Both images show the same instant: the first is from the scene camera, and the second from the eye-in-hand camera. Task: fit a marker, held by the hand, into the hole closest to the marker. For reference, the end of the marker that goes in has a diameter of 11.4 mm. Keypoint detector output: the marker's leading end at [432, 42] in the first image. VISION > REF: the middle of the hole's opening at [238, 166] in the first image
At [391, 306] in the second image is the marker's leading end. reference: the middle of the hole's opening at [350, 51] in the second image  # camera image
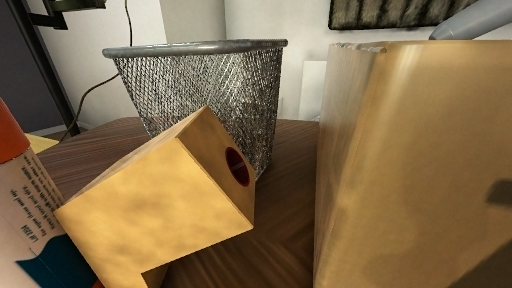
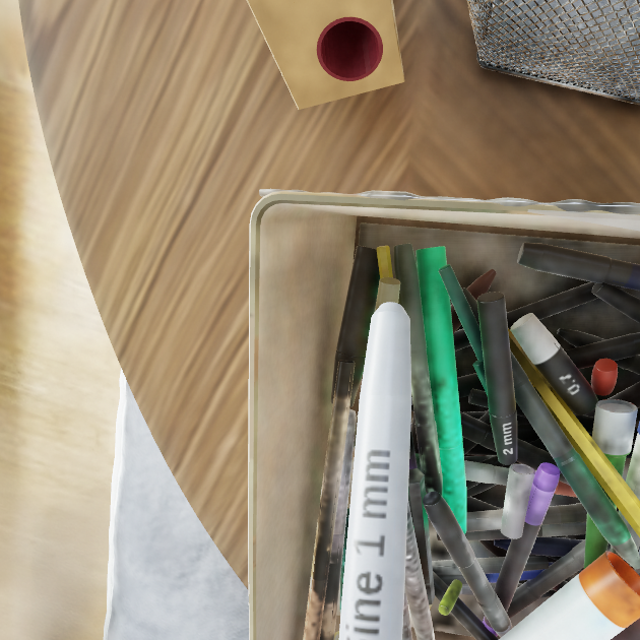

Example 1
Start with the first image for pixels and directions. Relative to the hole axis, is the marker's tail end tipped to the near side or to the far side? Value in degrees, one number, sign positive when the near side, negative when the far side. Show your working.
Leading end at [432, 42]
10 mm back along its center line: [471, 22]
If it were straight, that would be at [467, 24]
The difference has a component of 5.5 px to the near side
At about 3.25 px/mm, that's 5.5 / 3.25 = 1.7 mm
Its tail end leans asin(1.7 / 10) = 10° that way, so its leading end points to the far side
=> 10
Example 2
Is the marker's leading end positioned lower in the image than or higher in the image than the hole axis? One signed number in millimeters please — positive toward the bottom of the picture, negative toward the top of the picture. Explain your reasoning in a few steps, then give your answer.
Leading end at [432, 42], hole at [238, 166]
Gap along the axis ≈ 79.9 mm
Pushed straight in, it lands at [231, 150]
Its miss has a component of 16.9 px toward the top of the picture
Scale that way ≈ 2.33 px/mm
Offset = 16.9 / 2.33 = 7.3 mm
=> -7.3
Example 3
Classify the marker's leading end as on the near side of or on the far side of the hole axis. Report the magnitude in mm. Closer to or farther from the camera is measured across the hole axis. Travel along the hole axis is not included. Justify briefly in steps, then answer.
The first image: leading end at [432, 42], hole at [238, 166]
The second image: leading end at [391, 306], hole at [350, 51]
Let g be the gap along the axis, d the offset away from the first image's camera, and s the offset downward in the first image
s ≈ -7.3 mm
In the first image it looks 74.3 mm out along the axis: 0.93 g + 0.38 d + 0.02 s = 74.3
In the second image it looks 2.7 mm across the axis (right is positive): 0.97 d - 0.25 s = 2.7
Solving: g = 79.7 mm, d = 0.9 mm
=> 0.9 mm to the far side
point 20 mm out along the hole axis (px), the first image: [279, 145]
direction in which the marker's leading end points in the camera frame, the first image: [-0.82, 0.40, 0.41]
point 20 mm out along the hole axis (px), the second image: [357, 111]
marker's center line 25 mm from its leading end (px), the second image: [384, 415]
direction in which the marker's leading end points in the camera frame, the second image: [0.06, -0.97, 0.23]
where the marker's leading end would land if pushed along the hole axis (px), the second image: [357, 25]
